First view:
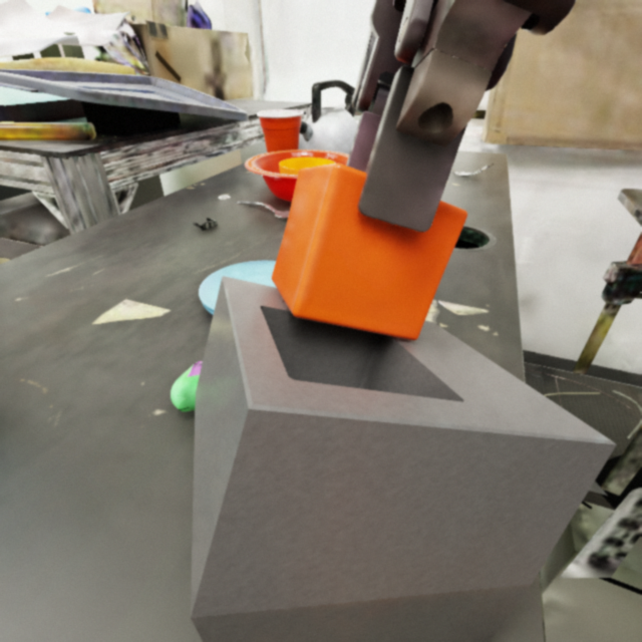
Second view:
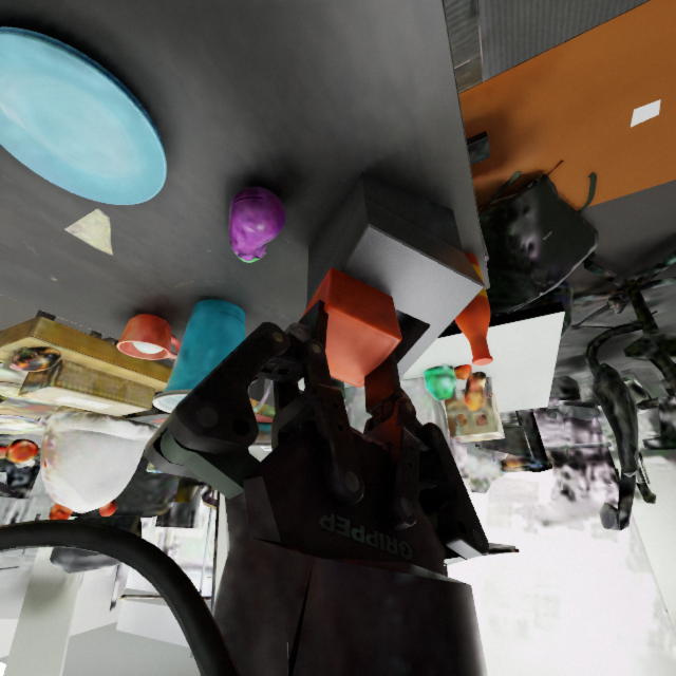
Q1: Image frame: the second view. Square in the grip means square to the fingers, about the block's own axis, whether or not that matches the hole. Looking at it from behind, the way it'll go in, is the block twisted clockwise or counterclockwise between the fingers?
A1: counterclockwise

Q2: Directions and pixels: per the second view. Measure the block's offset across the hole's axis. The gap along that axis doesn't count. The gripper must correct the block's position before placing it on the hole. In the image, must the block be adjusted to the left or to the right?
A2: To the right

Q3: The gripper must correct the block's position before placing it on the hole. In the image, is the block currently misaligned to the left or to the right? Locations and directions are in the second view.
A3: To the left

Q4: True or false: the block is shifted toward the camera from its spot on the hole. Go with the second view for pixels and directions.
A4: True

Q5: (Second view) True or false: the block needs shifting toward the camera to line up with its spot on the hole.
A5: False

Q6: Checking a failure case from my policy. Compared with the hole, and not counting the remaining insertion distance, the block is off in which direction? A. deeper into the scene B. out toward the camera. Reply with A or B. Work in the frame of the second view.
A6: B
